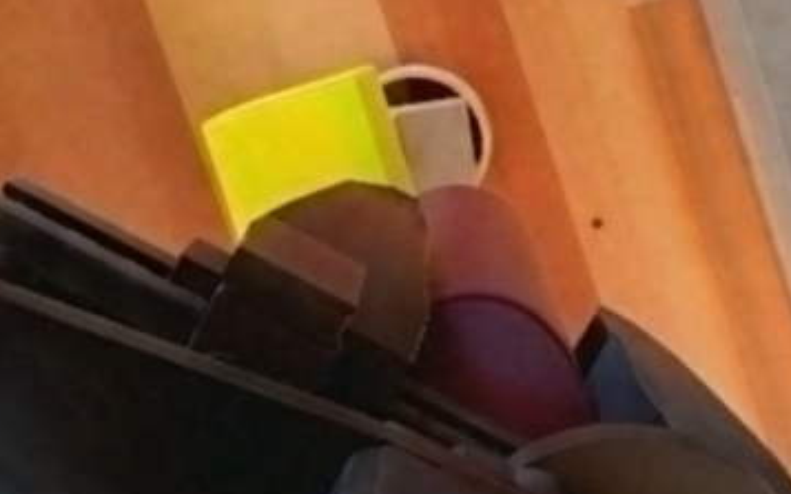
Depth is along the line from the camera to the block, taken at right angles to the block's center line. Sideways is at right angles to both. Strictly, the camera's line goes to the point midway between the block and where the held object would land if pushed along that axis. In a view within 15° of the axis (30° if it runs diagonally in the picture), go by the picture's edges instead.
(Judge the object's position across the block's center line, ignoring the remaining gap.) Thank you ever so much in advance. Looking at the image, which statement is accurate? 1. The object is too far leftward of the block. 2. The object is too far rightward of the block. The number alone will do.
2
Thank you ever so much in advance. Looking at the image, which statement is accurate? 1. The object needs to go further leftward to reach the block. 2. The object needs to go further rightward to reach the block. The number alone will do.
1
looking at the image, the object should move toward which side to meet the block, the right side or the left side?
the left side
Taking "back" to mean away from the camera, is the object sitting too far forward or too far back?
too far forward
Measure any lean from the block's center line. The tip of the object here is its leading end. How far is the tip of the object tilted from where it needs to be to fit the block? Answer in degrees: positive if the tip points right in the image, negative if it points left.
-3°
